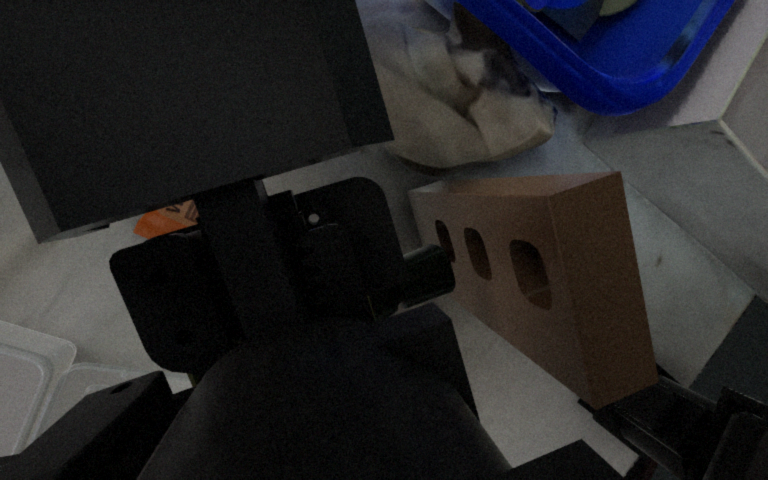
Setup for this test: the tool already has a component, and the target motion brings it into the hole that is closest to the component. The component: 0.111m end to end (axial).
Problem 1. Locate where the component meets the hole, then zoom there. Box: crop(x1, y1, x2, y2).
crop(360, 170, 540, 350)
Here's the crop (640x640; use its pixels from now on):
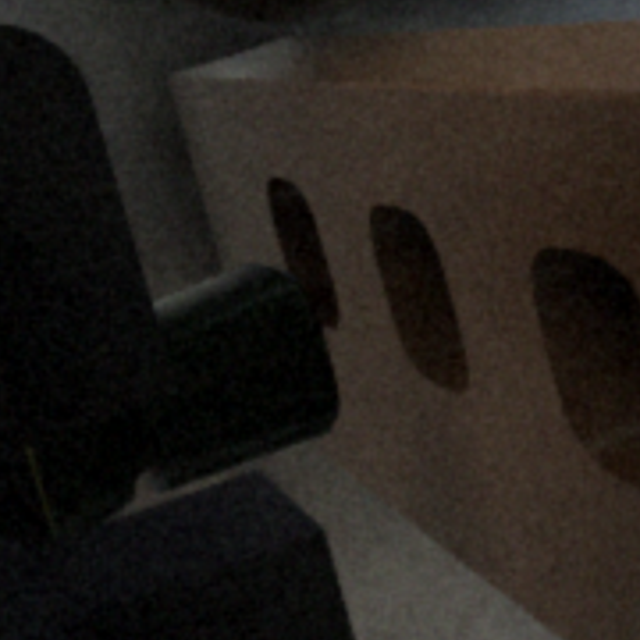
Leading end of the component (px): (298, 343)
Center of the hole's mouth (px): (417, 297)
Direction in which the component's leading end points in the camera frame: [0.91, -0.31, 0.26]
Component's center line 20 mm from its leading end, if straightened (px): (154, 395)
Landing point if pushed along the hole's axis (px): (422, 298)
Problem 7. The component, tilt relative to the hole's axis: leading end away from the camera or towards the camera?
Away
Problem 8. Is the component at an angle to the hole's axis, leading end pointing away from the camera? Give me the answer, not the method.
Yes
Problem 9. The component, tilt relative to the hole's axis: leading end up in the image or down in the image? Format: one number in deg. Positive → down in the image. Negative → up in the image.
-1
